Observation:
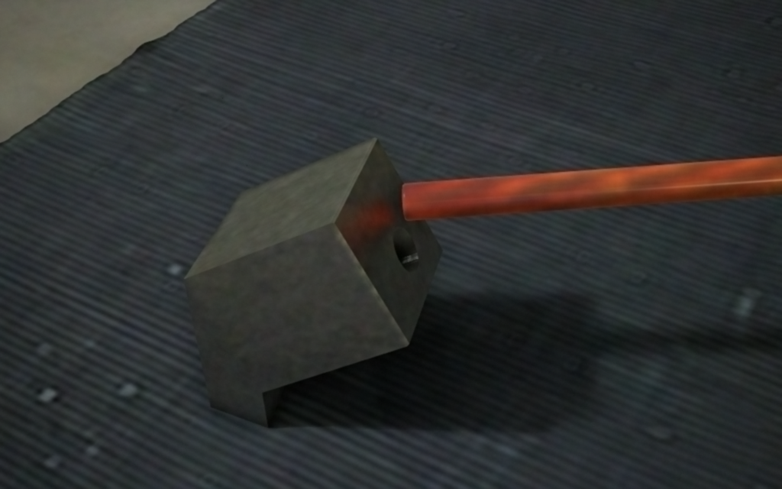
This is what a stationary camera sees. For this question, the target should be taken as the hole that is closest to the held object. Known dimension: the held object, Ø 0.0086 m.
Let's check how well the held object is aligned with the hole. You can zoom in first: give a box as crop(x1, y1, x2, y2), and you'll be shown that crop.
crop(340, 130, 530, 320)
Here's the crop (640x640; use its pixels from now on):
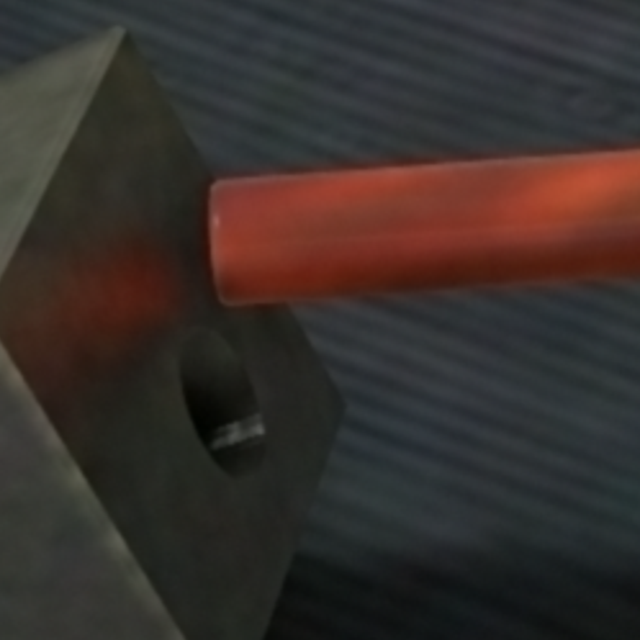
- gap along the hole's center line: 0.004 m

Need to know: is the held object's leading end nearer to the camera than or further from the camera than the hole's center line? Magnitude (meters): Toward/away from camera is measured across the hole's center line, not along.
0.000 m

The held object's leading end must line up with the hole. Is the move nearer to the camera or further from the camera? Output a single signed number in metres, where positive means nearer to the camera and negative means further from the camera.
0.000
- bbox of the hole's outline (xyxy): [179, 325, 264, 481]
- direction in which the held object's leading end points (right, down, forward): [-0.99, 0.07, 0.13]
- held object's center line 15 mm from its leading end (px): [435, 227]
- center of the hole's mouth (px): [222, 403]
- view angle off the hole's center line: 65 degrees

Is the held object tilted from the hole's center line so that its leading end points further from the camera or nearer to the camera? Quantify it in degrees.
18 degrees nearer

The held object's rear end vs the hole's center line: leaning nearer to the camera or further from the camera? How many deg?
18 degrees further

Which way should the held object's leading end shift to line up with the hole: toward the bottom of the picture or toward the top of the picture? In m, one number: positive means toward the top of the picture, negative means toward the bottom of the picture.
-0.010

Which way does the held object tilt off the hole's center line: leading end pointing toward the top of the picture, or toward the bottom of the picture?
up

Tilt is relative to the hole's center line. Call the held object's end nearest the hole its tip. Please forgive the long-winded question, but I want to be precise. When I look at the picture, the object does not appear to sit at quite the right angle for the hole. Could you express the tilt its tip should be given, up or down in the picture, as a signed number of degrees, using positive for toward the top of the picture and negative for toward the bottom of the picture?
-16°
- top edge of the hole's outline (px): [194, 326]
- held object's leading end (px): [217, 243]
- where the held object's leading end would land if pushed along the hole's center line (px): [169, 261]
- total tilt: 24 degrees
